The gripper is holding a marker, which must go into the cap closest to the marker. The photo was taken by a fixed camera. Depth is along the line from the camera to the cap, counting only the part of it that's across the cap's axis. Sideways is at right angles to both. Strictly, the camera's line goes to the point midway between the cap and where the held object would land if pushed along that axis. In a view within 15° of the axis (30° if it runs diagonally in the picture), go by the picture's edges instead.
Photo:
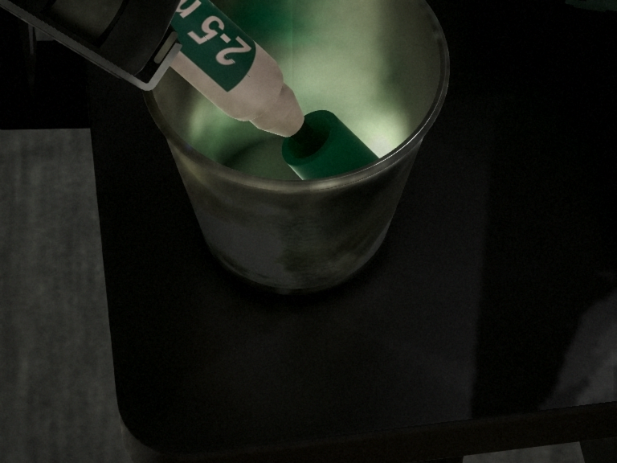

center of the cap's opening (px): (309, 137)
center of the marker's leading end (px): (309, 137)
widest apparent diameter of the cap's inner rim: 51 px
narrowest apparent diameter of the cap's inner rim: 31 px
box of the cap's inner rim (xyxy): [287, 116, 330, 158]
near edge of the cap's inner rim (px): (320, 148)
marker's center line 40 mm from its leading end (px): (201, 41)
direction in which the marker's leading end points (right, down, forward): [0.61, 0.51, 0.60]
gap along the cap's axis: 4.0 mm
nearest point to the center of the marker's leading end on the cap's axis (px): (299, 127)
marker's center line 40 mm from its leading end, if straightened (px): (211, 36)
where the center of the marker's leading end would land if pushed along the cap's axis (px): (318, 147)

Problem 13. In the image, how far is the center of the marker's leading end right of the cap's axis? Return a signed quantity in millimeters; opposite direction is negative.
0.0

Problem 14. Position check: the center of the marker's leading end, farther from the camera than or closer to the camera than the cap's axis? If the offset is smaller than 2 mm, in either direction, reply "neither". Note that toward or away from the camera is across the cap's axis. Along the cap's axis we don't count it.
closer

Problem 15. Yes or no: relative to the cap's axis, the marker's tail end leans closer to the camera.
no

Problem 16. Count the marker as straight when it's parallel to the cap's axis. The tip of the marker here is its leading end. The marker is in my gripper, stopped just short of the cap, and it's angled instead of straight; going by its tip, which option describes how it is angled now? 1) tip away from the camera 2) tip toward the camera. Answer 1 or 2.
2

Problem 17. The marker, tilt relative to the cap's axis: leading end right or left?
right

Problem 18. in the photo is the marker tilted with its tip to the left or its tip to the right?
right
